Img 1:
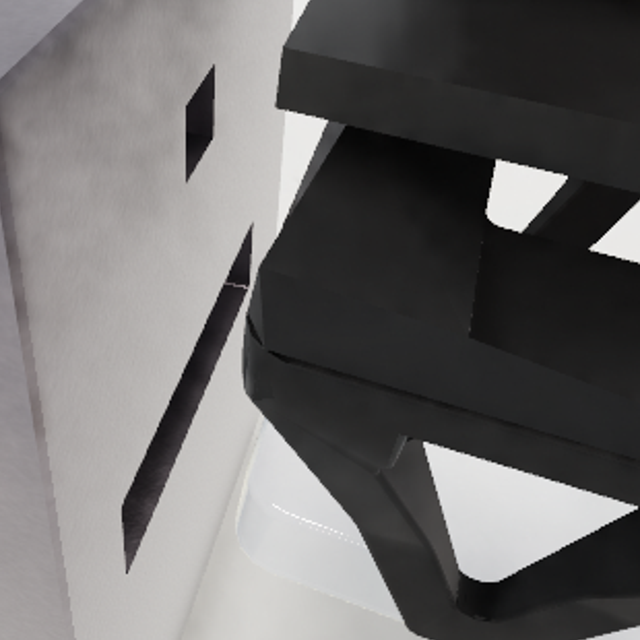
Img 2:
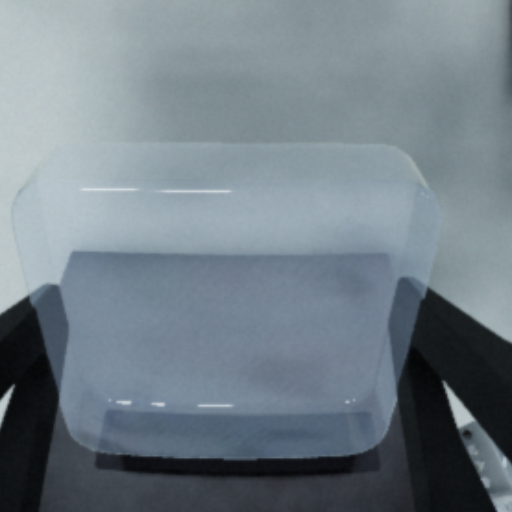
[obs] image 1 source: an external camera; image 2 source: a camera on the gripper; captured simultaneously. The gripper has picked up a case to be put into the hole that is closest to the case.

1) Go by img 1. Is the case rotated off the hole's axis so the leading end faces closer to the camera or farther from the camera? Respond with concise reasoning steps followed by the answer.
If it were straight, the case would be seen about 83° from end-on
It's seen about 88° from end-on
Its back end leans 88 - 83 = 5° farther from the camera, so its leading end points closer to the camera
So: closer

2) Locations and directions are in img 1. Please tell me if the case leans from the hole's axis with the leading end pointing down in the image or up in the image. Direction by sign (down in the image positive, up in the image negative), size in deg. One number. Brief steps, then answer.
Leading end at (285, 364)
10 mm back along its center line: (337, 381)
If it were straight, that would be at (338, 377)
The difference has a component of 4.1 px down in the image
At about 5.52 px/mm, that's 4.1 / 5.52 = 0.7 mm
Its back end leans asin(0.7 / 10) = 4° that way, so its leading end points up in the image
So: -4

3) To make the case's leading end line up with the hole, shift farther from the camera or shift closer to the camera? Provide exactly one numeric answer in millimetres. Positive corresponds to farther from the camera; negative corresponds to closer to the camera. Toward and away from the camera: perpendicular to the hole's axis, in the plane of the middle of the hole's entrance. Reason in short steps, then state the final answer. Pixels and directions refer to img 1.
Img 1: leading end at (285, 364), hole at (198, 373)
Img 2: leading end at (227, 433), hole at (237, 444)
Let g be the gap along the axis, d the offset away from img 1's camera, and s the offset downward in img 1
s ≈ -5.7 mm
In img 1 it looks 15.3 mm out along the axis: 0.98 g + 0.21 d = 15.3
In img 2 it looks -2.5 mm across the axis (right is positive): -0.66 d + 0.75 s = -2.5
Solving: g = 16.2 mm, d = -2.7 mm
So: 2.7
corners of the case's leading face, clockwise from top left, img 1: (330, 226), (315, 282), (228, 538), (241, 481)
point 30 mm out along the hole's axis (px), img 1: (352, 413)
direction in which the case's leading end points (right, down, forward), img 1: [-0.94, -0.28, 0.18]
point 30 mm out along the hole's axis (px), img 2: (238, 382)
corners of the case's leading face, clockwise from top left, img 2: (100, 402), (355, 404), (366, 455), (88, 453)
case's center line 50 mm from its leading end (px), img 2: (226, 269)
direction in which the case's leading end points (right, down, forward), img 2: [0.00, 0.91, 0.41]
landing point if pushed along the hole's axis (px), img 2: (228, 462)
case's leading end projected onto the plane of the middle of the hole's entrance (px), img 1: (202, 343)
